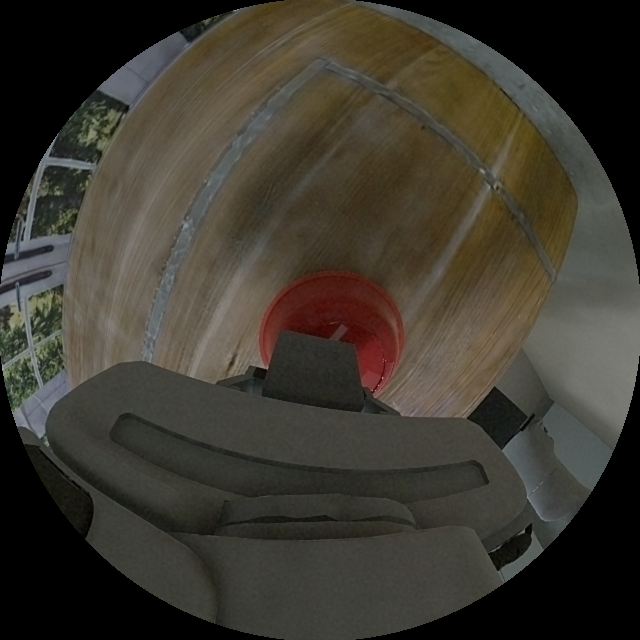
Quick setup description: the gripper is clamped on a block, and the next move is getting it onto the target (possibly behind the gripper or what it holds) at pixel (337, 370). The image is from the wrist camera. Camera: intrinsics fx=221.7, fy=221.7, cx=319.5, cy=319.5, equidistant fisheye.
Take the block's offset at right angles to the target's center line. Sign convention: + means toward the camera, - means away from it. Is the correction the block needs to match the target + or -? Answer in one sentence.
The correction is -.

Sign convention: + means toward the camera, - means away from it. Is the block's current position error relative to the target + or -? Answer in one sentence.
The error is +.

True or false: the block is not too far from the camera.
True

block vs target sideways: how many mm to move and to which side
21.4 mm, right

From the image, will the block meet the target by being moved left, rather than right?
No

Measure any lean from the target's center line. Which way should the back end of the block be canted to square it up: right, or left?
It should be canted right.

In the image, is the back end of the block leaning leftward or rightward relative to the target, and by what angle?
Leftward, 3°

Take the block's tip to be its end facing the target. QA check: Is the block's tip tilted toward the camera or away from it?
The tip is tilted 14° toward the camera.
